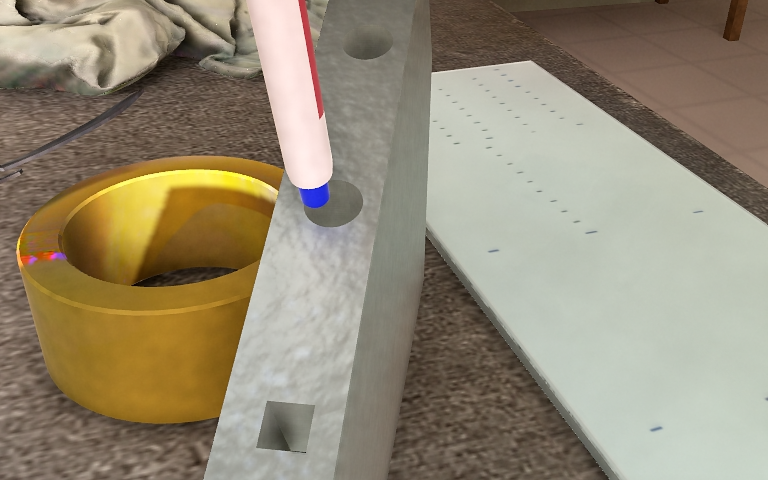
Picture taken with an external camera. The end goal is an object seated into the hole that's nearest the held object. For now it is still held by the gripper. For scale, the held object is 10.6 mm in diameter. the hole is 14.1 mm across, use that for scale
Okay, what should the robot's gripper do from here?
Tilt the object's tail end 5 deg nearer to the camera, pivoting on its leading end. Move the object 3.7 mm to the right. Then guide it straight in.

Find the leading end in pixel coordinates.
(315, 199)

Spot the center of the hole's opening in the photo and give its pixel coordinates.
(333, 203)

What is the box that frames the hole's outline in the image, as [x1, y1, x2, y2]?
[303, 179, 363, 227]

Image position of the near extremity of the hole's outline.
(339, 226)

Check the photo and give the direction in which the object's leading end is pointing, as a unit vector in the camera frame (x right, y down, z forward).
[0.08, 0.65, 0.76]

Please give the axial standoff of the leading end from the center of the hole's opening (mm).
2.8 mm

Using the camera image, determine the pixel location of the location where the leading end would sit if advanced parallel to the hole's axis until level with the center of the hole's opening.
(317, 206)
